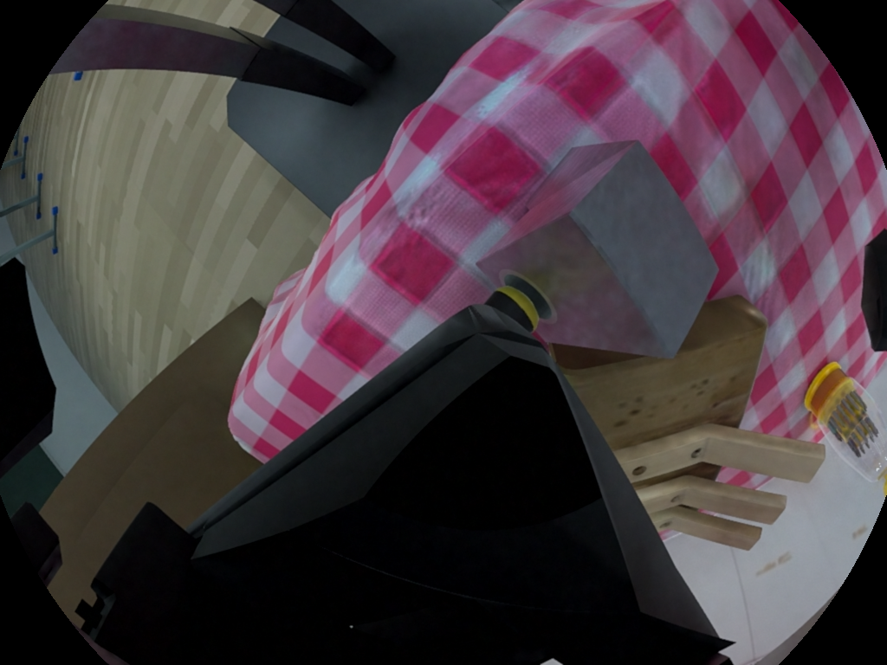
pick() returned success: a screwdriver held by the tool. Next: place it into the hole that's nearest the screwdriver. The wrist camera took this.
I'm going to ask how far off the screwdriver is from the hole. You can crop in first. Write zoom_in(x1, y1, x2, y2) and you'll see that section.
zoom_in(470, 240, 570, 340)
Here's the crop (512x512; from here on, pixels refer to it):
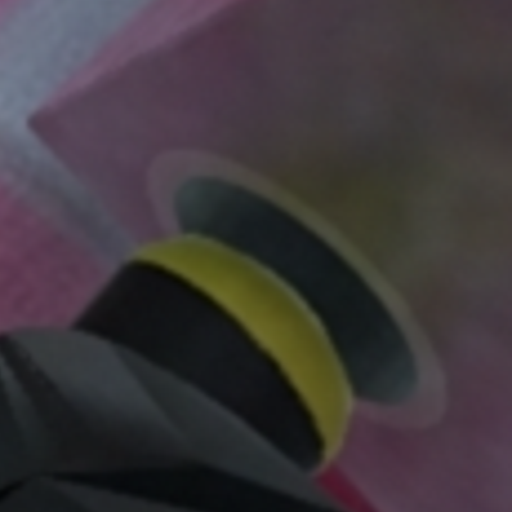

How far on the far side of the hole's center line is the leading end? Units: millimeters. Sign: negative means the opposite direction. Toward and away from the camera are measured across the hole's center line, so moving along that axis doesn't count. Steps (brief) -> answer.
Leading end at (275, 315), hole at (293, 293)
Gap along the axis ≈ 0.4 mm
Pushed straight in, it lands at (279, 310)
Its miss has a component of 22.1 px to the far side
Scale that way ≈ 5.48 px/mm
Offset = 22.1 / 5.48 = 4.0 mm
Answer: +4.0

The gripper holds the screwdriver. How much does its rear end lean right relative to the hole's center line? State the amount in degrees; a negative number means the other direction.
-3
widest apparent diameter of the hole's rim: 317 px
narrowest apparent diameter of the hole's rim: 113 px
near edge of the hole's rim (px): (334, 248)
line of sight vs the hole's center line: 69°
